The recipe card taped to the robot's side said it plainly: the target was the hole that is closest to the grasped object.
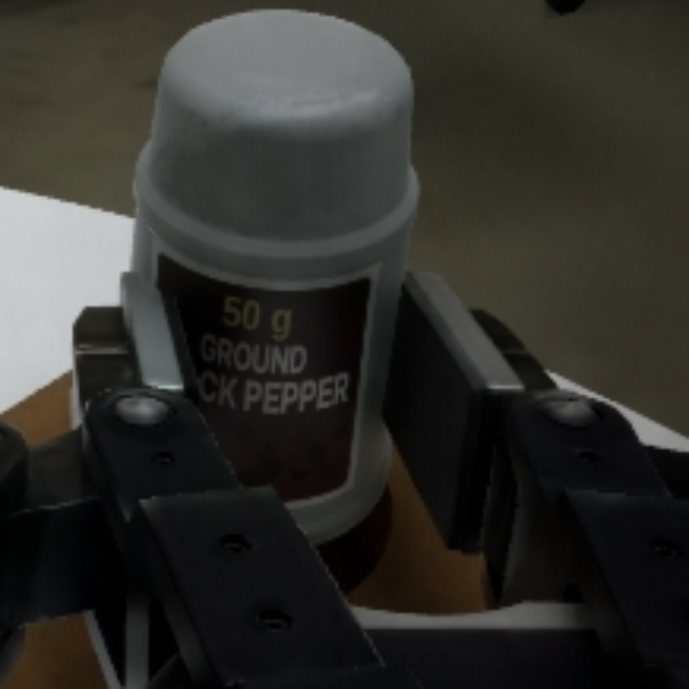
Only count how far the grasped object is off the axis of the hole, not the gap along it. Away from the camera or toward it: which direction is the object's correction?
Toward the camera.
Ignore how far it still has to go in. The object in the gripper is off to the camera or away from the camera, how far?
Away from the camera, 7 mm.
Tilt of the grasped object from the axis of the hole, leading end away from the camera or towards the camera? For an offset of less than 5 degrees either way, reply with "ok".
ok
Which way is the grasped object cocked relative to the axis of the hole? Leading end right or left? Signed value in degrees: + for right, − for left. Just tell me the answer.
-6
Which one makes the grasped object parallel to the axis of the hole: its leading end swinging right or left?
right
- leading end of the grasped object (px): (246,445)
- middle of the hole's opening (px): (243,499)
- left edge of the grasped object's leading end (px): (108,437)
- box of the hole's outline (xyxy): [100, 397, 391, 623]
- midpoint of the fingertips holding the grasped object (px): (265,340)
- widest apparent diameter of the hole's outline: 293 px
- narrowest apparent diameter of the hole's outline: 224 px
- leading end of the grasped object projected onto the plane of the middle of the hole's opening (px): (247,466)
